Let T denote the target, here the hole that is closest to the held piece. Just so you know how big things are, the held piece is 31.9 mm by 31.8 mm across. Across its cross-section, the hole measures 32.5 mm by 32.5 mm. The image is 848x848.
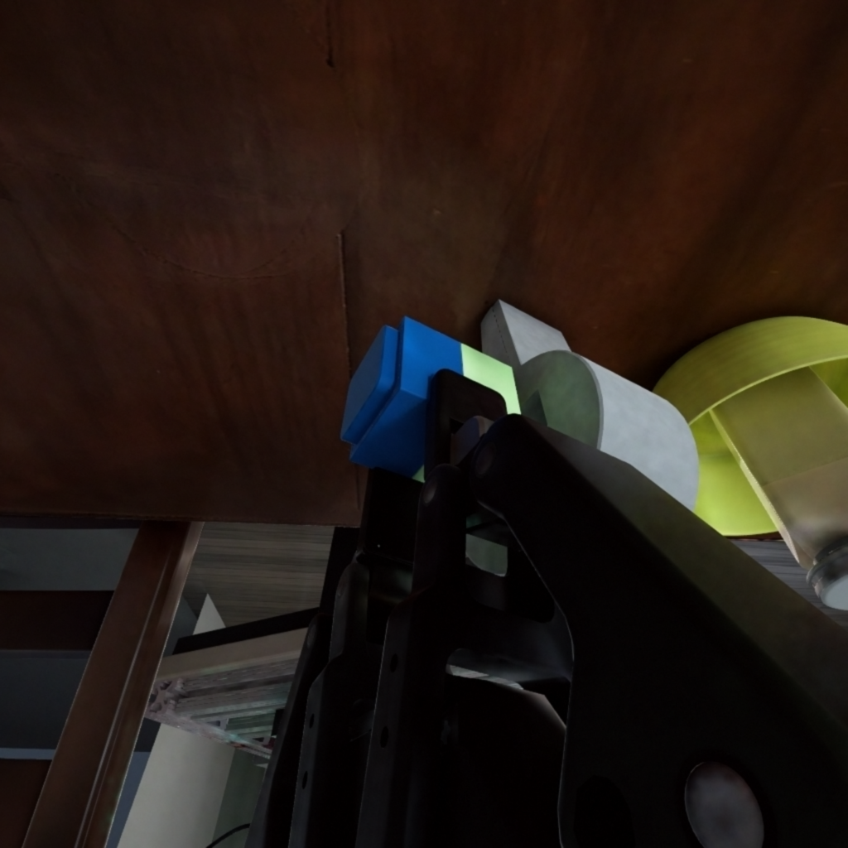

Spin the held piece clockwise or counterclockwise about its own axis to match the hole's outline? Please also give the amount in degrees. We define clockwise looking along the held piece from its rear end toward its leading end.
counterclockwise, 1 degree

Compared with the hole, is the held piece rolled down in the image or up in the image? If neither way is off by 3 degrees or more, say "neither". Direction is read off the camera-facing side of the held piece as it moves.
neither

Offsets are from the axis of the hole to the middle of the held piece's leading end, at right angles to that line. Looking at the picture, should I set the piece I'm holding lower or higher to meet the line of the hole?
lower

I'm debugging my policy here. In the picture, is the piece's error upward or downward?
Upward

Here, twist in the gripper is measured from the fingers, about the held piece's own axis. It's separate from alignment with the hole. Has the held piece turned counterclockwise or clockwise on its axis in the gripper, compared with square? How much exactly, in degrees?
clockwise, 1 degree

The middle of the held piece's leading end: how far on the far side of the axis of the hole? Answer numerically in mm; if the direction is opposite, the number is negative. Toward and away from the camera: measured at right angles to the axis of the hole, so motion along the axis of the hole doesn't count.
3

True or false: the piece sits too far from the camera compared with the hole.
True
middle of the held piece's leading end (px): [487, 433]
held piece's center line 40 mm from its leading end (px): [371, 385]
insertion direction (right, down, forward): [0.88, 0.35, 0.33]
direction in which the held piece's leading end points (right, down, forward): [0.87, 0.34, 0.35]

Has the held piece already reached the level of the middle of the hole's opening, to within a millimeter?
no
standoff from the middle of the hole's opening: 10 mm
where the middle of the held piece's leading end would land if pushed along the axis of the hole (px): [514, 444]
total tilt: 1 degree
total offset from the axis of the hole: 4 mm
